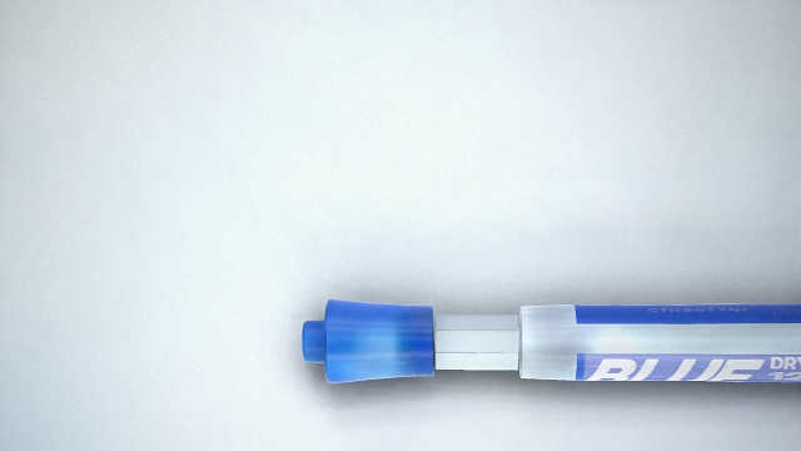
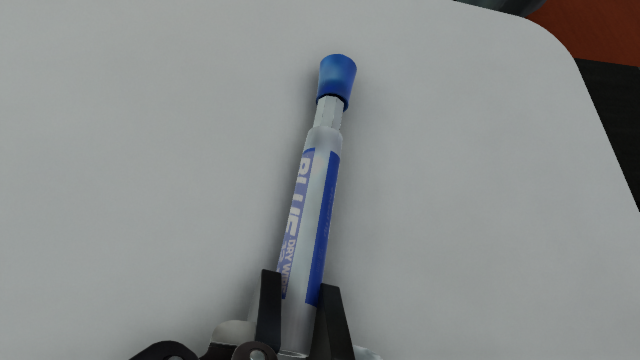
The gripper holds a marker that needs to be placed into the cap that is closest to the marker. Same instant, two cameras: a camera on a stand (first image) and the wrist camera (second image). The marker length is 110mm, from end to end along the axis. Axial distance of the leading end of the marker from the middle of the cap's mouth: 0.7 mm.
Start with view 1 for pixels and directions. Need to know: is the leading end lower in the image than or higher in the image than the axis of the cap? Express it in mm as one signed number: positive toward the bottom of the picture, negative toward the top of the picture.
0
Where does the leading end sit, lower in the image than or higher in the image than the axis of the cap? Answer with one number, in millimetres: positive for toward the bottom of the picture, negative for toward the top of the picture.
0
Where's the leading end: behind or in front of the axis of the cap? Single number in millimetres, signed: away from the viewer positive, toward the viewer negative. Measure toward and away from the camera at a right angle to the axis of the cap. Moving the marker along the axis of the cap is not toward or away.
0
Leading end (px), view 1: [436, 342]
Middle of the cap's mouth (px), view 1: [433, 340]
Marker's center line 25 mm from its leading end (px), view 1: [548, 342]
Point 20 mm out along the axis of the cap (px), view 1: [522, 339]
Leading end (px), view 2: [331, 104]
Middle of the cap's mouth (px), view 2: [332, 103]
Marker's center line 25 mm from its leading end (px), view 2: [322, 147]
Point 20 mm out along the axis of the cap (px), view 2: [326, 137]
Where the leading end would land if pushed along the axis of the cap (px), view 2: [331, 103]
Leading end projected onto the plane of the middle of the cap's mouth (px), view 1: [433, 342]
